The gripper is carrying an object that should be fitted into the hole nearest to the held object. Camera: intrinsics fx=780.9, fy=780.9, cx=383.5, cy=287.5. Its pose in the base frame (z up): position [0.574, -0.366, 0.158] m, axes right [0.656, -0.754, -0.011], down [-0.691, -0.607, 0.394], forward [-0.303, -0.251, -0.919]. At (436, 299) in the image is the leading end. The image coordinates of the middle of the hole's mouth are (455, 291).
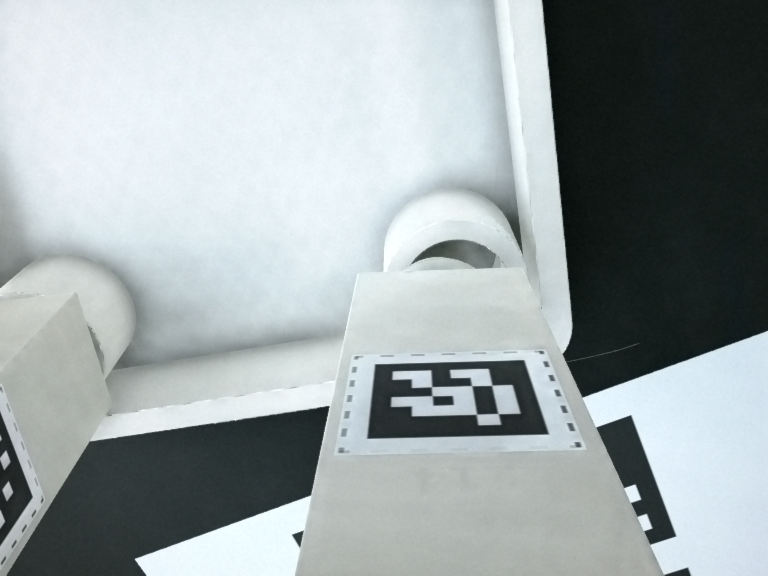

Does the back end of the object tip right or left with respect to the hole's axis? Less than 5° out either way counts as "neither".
neither
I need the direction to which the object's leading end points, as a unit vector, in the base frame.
[-0.05, -0.07, -1.00]
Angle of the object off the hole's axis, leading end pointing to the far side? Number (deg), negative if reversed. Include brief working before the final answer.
Leading end at (436, 299)
50 mm back along its center line: (447, 405)
If it were straight, that would be at (453, 427)
The difference has a component of 21.6 px to the near side
At about 5.37 px/mm, that's 21.6 / 5.37 = 4.0 mm
Its back end leans asin(4.0 / 50) = 5° that way, so its leading end points to the far side
Answer: 5
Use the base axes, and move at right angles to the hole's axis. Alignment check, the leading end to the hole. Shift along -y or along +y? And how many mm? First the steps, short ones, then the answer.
Move right ≈ 4.4 mm, along [0.78, -0.63, 0.00]
Move to the far side ≈ 0.6 mm, along [-0.63, -0.78, 0.00]
y: 4.4 × -0.63 + 0.6 × -0.78 = -3.2 mm
Answer: -y, 3.2 mm
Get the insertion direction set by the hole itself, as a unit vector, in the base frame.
[0.00, 0.00, -1.00]
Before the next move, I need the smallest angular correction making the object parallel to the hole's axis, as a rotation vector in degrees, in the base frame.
[4, -3, 0]
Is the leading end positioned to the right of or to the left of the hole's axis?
left
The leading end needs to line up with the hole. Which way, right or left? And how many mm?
right, 4.4 mm
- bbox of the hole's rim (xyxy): [402, 240, 509, 339]
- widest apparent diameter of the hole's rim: 108 px
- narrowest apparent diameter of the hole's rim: 98 px
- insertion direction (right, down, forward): [0.01, -0.39, 0.92]
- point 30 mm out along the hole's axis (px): (467, 354)
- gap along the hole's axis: 4.3 mm
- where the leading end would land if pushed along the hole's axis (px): (435, 291)
